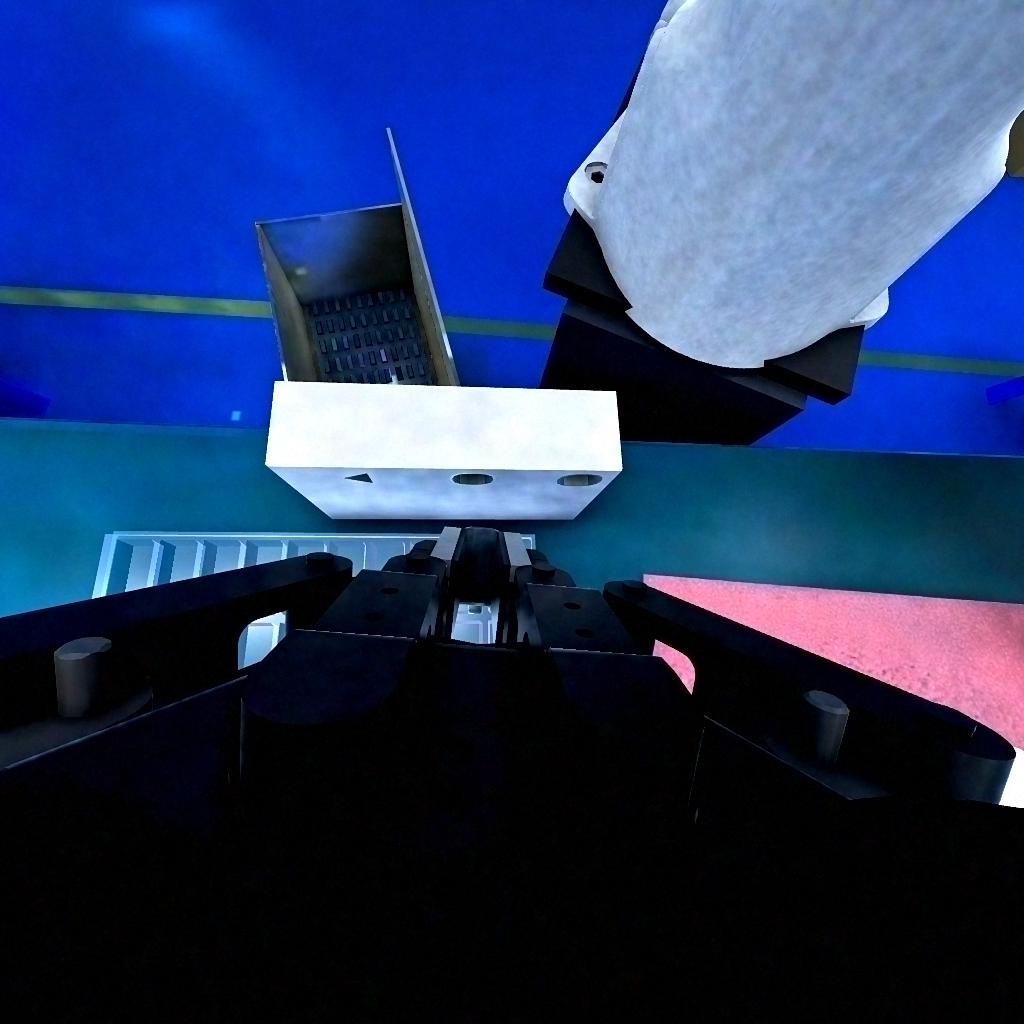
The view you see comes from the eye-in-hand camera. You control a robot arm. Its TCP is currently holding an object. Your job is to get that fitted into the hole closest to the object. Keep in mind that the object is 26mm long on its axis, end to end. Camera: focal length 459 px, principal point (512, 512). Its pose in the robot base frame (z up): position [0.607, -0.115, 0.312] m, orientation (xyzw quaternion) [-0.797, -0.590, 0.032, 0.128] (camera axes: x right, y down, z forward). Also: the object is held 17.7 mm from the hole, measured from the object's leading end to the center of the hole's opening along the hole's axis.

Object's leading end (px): (482, 530)
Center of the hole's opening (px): (472, 479)
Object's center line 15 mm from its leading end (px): (477, 576)
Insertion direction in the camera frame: [-0.02, -0.97, 0.24]
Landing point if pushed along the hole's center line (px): (481, 478)
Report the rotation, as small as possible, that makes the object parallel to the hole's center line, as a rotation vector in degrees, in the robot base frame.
[0, 1, 6]
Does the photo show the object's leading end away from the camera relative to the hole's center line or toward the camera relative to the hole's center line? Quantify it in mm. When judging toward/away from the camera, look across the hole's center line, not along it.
1.5 mm toward
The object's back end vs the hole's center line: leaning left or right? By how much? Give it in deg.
6° left
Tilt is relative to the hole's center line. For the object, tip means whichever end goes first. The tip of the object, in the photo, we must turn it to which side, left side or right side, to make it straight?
left
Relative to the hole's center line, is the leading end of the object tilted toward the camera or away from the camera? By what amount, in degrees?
1° away
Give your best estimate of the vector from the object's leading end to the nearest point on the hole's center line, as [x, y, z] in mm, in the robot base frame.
[-0.8, -2.8, -1.6]
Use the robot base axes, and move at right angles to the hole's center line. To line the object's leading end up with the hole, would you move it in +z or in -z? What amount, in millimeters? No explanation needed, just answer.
1.6 mm -z
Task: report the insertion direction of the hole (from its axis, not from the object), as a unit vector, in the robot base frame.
[-0.96, 0.28, 0.00]
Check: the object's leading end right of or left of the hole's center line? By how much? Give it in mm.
2.9 mm right
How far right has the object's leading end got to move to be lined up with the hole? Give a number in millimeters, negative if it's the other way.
-2.9
